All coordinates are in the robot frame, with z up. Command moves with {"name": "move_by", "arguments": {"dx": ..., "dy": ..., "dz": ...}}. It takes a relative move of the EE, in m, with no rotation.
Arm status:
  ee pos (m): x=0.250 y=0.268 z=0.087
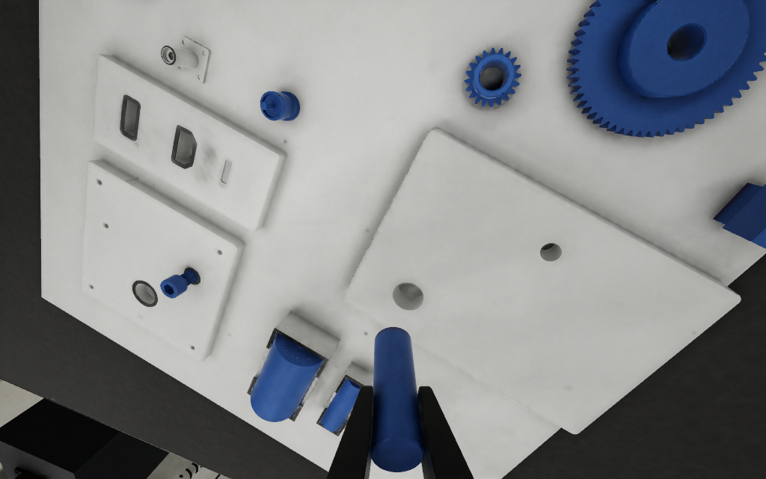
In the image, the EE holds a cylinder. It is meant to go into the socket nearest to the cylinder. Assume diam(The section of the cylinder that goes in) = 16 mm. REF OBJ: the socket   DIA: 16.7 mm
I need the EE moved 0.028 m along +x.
{"name": "move_by", "arguments": {"dx": 0.028, "dy": 0.000, "dz": 0.000}}
